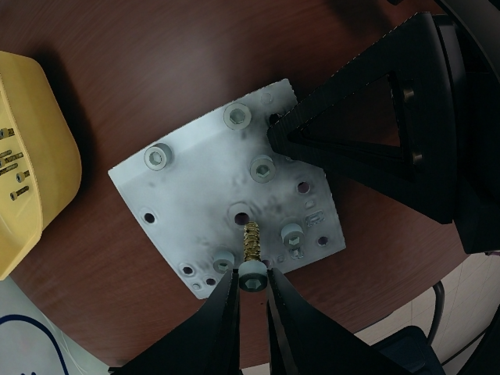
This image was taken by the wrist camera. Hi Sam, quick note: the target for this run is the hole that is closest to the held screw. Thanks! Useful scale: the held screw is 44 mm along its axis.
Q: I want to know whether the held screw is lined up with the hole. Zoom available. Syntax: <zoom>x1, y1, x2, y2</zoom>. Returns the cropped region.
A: <zoom>200, 170, 300, 270</zoom>
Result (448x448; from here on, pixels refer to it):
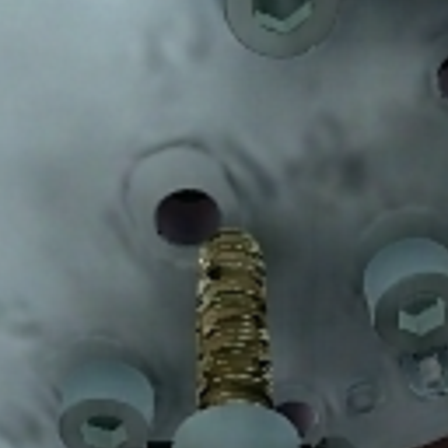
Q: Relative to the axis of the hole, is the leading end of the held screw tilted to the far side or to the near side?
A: Near side
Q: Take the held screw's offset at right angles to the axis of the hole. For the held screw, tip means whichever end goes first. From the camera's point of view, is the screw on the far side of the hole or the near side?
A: The far side
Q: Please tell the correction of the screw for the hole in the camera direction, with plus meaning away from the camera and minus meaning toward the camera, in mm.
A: -3.3 mm
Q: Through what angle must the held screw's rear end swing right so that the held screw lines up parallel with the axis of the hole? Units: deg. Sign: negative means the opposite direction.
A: 0.6
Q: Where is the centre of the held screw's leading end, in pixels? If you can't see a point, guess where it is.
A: [231, 247]
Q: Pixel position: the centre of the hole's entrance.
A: [188, 219]
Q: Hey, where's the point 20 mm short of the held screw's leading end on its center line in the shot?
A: [234, 347]
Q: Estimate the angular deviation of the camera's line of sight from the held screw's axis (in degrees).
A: 33.1
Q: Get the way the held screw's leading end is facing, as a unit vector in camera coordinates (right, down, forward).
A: [-0.01, -0.40, 0.92]
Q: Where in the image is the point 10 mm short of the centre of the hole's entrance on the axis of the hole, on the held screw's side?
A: [187, 261]
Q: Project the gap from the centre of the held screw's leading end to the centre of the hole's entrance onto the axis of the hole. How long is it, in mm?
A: 1.6 mm
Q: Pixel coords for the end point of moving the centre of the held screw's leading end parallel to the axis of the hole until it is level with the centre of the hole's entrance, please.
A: [231, 241]
